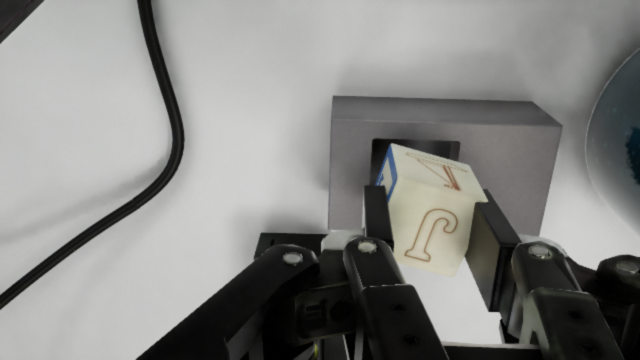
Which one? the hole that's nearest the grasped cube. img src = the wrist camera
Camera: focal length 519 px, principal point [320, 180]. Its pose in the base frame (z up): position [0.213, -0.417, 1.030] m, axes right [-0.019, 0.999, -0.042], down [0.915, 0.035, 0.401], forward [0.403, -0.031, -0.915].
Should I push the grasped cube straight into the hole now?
No. Roll the grasped cube 15° counterclockwise, as seen from its back end. Then guide it straight in.
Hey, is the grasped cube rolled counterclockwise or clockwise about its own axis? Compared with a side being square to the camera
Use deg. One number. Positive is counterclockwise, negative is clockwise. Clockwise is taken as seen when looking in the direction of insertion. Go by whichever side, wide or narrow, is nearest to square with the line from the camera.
-34
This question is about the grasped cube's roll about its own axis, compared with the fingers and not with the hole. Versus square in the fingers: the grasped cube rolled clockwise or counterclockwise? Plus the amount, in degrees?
Clockwise, 15°
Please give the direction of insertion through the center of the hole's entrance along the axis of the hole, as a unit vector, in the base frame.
[0.00, 0.00, -1.00]
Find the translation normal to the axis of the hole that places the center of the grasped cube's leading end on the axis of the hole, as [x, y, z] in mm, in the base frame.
[-0.2, -0.2, 0.0]
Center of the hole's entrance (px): [412, 179]
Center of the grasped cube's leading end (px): [415, 189]
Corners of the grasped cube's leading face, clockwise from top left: [390, 141], [469, 164], [439, 233], [364, 212]
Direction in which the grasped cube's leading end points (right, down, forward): [0.05, -0.42, 0.91]
